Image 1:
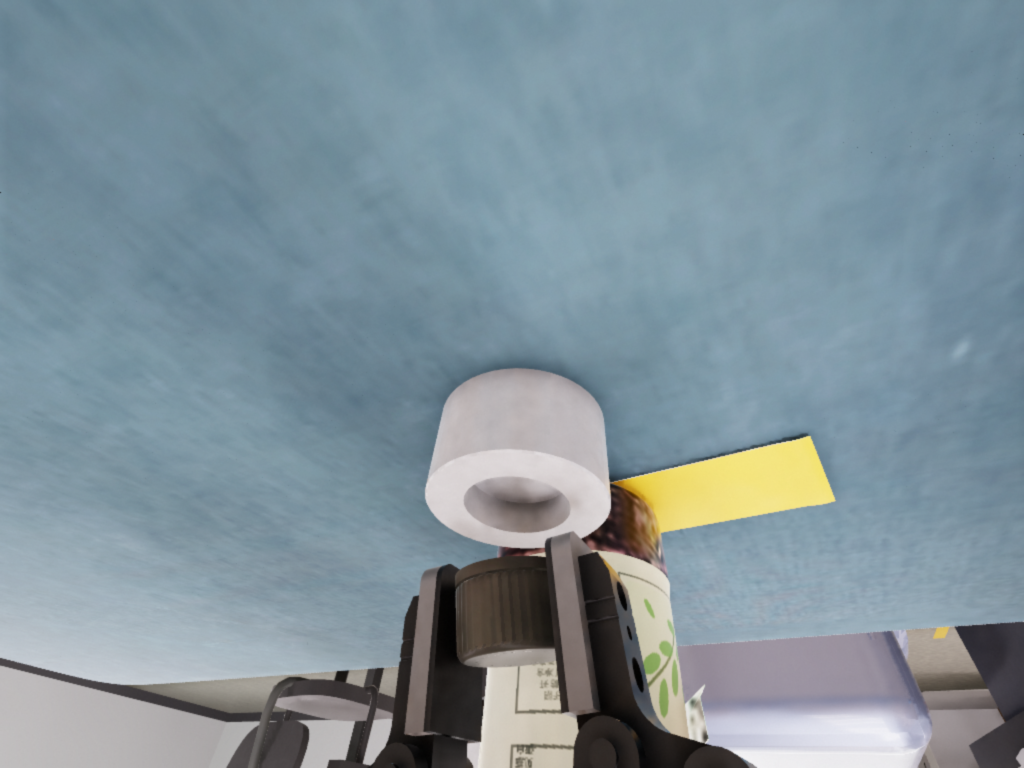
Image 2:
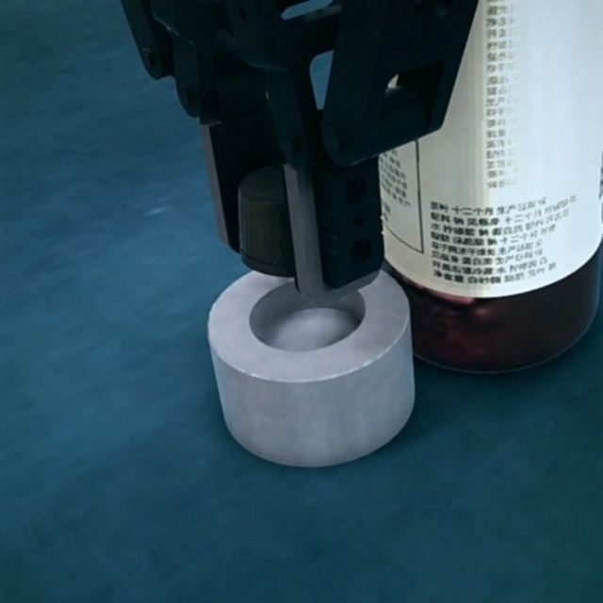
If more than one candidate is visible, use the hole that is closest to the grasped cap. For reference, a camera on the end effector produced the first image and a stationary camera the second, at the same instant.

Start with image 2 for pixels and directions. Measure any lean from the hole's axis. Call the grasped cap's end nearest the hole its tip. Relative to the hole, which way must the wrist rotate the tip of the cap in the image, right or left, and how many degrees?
Right, 6 degrees
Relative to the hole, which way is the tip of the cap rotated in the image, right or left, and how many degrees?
Left, 6 degrees
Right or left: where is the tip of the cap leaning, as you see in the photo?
left
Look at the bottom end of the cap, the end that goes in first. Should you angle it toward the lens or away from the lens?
away
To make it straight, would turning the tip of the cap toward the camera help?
No
